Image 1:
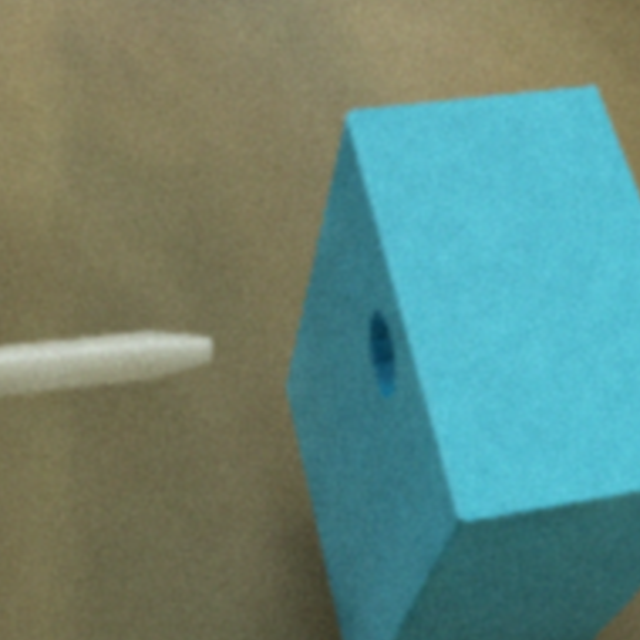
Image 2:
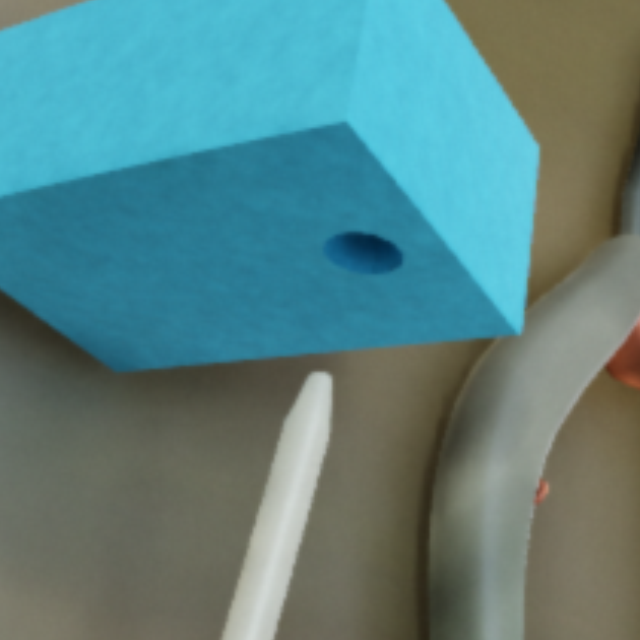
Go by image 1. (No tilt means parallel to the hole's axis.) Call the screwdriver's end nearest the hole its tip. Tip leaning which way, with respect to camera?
Toward the camera.

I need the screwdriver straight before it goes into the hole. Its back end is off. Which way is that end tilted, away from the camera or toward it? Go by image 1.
Away from the camera.

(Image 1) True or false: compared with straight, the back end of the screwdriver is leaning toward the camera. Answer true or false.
false

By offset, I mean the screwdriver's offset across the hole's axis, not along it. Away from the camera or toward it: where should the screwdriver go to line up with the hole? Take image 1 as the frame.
Toward it

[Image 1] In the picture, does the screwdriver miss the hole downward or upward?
It misses upward in the picture.

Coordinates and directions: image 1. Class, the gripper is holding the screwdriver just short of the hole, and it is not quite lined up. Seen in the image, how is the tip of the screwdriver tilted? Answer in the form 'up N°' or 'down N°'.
down 2°
